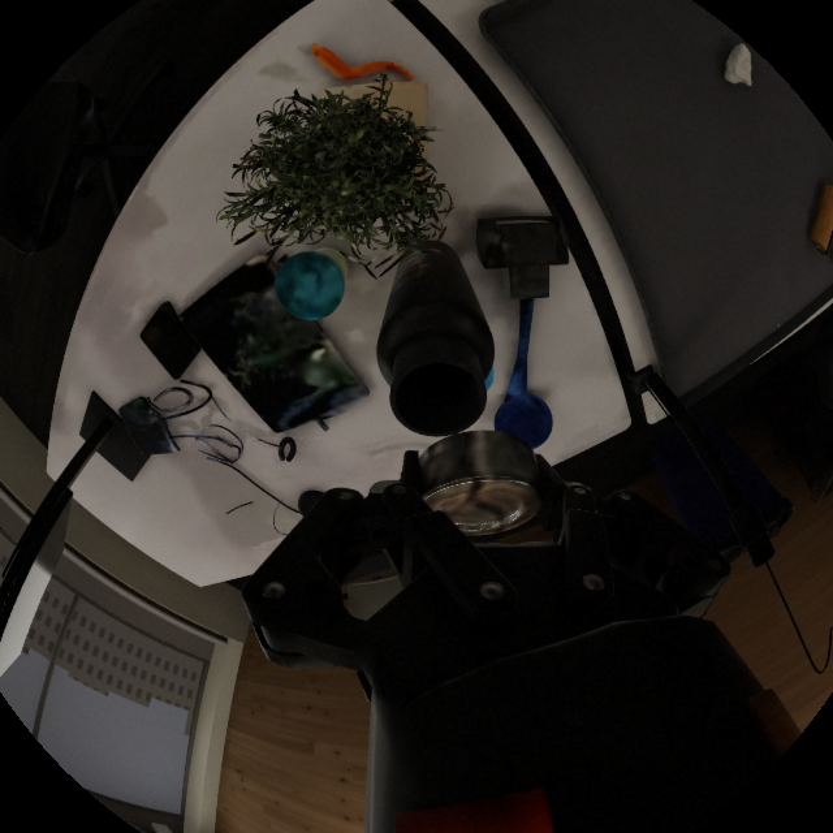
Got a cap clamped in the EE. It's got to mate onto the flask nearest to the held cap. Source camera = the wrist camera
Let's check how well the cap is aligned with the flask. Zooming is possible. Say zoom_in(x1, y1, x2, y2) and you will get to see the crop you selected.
zoom_in(310, 280, 580, 550)
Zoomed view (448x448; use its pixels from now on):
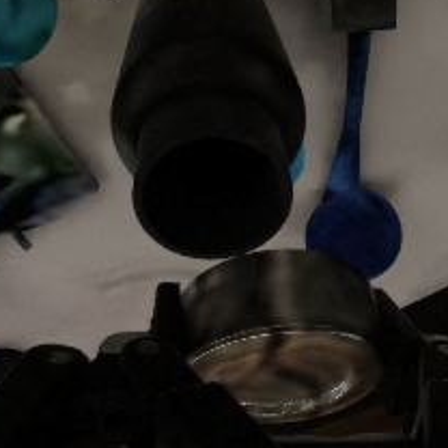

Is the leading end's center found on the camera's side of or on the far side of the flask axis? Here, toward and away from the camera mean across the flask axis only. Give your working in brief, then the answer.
Leading end at [275, 310], flask at [213, 200]
Gap along the axis ≈ 27.6 mm
Pushed straight on, it lands at [265, 246]
Its miss has a component of 52.3 px away from the camera
Scale that way ≈ 2.54 px/mm
Offset = 52.3 / 2.54 = 20.6 mm
Answer: Far side

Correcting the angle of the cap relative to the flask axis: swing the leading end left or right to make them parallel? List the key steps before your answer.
Leading end at [275, 310]
20 mm back along its center line: [281, 373]
If it were straight, that would be at [283, 366]
The difference has a component of 2.8 px left
At about 3.82 px/mm, that's 2.8 / 3.82 = 0.7 mm
Its rear end leans asin(0.7 / 20) = 2° that way, so its leading end points right
Answer: Left

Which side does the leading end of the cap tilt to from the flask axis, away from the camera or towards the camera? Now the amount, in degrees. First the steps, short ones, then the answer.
If it were straight, the cap would be seen about 48° from end-on
It's seen about 57° from end-on
Its rear end leans 57 - 48 = 9° away from the camera, so its leading end points towards the camera
Answer: 9 degrees towards
